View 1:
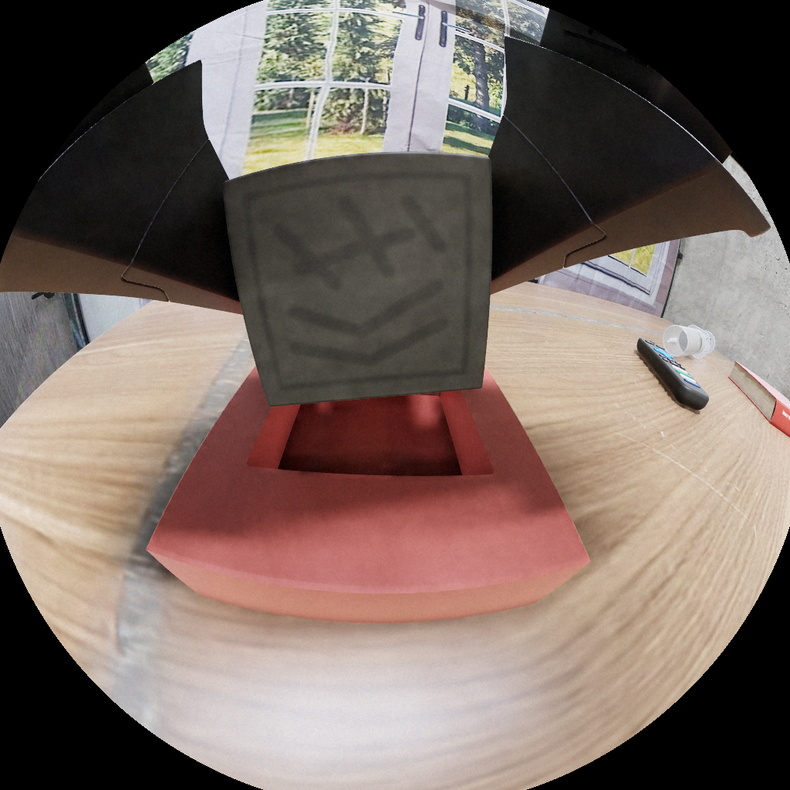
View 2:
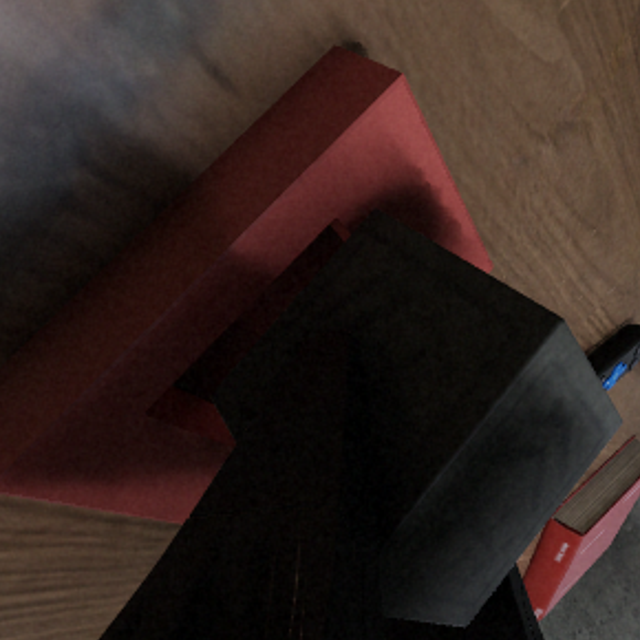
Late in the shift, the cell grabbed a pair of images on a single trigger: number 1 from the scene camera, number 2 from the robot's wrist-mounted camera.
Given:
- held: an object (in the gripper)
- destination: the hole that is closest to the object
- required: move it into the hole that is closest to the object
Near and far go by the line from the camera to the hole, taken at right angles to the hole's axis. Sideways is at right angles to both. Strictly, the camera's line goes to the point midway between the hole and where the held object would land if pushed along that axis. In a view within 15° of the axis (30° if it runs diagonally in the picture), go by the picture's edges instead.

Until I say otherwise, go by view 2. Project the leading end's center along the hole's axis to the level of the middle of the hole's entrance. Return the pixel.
[333, 324]
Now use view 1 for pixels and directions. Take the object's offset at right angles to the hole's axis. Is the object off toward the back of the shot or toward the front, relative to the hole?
Toward the back
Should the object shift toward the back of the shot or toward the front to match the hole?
Toward the front
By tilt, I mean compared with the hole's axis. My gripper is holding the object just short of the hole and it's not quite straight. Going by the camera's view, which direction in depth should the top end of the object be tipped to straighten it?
Toward the camera
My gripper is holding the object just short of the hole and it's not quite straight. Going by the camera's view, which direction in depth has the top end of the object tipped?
Away from the camera
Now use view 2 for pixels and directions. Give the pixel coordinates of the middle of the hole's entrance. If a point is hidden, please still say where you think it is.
[304, 356]
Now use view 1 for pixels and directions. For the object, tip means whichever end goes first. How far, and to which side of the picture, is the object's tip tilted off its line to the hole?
7° to the right
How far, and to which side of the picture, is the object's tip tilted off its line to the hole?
7° to the right
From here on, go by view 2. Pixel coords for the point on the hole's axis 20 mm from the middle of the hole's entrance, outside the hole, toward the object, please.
[348, 407]
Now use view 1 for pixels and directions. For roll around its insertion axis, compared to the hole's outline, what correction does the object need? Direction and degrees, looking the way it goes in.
Clockwise 2°
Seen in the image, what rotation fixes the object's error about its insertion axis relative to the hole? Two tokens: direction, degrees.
clockwise 2
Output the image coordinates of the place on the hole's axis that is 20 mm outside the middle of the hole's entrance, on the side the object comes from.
[375, 332]
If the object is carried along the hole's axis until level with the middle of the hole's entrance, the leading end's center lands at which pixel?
[371, 377]
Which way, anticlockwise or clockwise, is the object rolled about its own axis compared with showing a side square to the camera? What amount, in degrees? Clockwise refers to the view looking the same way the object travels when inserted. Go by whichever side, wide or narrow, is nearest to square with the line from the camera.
clockwise, 1°
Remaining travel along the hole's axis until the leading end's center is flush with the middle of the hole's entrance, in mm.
9.3 mm
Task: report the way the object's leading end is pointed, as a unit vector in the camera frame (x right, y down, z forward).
[0.05, 0.85, 0.53]
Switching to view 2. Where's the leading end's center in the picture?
[353, 345]
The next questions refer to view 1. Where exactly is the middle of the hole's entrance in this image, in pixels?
[372, 396]
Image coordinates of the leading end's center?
[372, 351]
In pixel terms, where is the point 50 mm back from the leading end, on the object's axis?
[359, 186]
